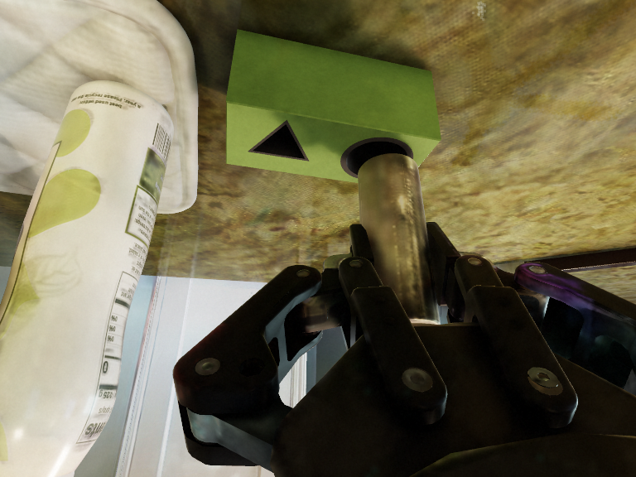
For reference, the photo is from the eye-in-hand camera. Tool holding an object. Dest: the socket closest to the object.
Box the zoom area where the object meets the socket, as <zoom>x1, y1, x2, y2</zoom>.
<zoom>280, 100, 510, 330</zoom>
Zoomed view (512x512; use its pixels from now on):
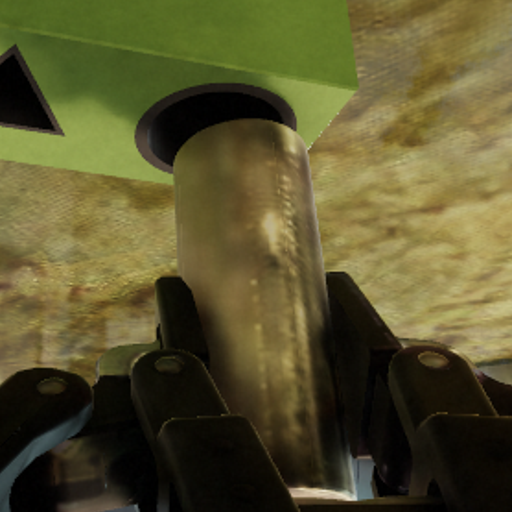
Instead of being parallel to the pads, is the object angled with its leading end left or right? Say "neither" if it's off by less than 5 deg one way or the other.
neither
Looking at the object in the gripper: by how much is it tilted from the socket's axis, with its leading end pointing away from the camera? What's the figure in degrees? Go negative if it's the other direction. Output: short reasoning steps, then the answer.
If it were straight, the object would be seen about 56° from end-on
It's seen about 52° from end-on
Its back end leans 56 - 52 = 4° toward the camera, so its leading end points away from the camera
=> 4
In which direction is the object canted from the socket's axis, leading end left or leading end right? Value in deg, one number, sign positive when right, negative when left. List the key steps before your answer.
Leading end at [239, 161]
50 mm back along its center line: [258, 365]
If it were straight, that would be at [253, 371]
The difference has a component of 5.6 px right
At about 5.14 px/mm, that's 5.6 / 5.14 = 1.1 mm
Its back end leans asin(1.1 / 50) = 1° that way, so its leading end points left
=> -1
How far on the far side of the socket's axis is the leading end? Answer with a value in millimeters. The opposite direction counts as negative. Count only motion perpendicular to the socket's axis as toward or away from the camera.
-0.1
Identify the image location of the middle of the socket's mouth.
[214, 135]
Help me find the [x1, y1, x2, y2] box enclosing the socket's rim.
[147, 91, 283, 172]
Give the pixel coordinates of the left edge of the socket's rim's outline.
[147, 141]
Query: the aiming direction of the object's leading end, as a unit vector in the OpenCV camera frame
[0.01, -0.88, 0.47]
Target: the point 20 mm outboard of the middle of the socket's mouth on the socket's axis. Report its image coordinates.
[218, 210]
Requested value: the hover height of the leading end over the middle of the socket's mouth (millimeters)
7.8
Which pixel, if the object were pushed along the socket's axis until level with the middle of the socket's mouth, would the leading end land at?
[237, 132]
